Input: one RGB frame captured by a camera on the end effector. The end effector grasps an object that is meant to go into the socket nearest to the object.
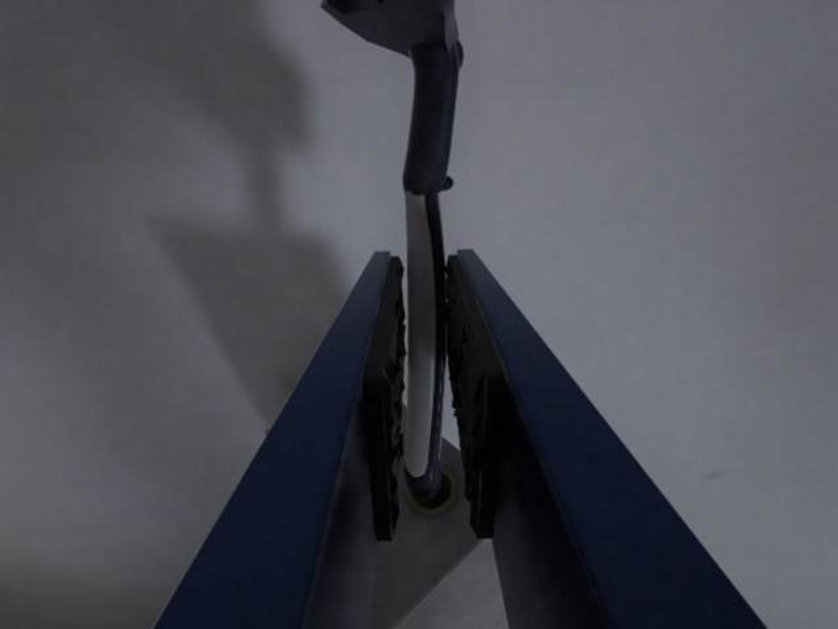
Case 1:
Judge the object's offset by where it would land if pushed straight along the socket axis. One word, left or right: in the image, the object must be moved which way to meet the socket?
right
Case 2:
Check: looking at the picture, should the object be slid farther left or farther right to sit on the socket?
Farther right
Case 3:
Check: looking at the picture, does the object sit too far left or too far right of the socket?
Too far left
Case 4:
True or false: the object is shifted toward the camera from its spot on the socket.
True
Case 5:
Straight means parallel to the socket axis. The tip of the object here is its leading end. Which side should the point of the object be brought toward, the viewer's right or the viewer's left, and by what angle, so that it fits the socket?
The viewer's right, 15°
